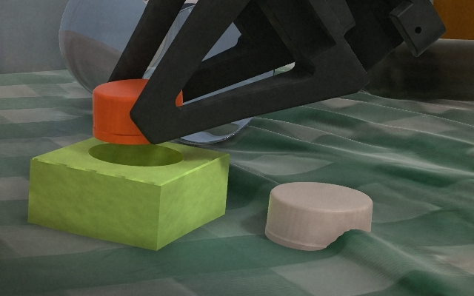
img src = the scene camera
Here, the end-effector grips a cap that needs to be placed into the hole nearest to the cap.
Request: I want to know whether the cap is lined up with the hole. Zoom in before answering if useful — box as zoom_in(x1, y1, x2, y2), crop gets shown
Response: zoom_in(50, 50, 220, 220)
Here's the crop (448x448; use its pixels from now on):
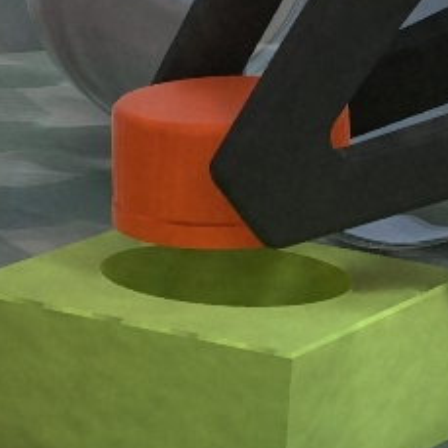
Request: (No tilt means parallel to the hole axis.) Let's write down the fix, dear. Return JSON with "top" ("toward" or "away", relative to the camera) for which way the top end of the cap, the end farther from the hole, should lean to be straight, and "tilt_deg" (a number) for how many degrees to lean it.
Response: {"top": "away", "tilt_deg": 2}
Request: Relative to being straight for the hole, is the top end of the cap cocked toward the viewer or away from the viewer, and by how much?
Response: Toward the viewer, 2°
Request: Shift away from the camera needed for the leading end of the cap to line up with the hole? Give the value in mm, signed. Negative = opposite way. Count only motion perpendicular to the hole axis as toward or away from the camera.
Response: 0.1
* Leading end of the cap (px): (234, 216)
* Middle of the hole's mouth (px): (226, 274)
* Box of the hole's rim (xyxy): [99, 243, 352, 306]
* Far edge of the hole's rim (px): (228, 244)
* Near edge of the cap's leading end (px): (232, 248)
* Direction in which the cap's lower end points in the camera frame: [0.01, 0.96, 0.27]
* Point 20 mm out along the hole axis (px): (236, 131)
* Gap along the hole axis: 8.1 mm
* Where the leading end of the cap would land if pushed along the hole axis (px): (230, 274)
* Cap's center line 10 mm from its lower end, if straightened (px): (238, 145)
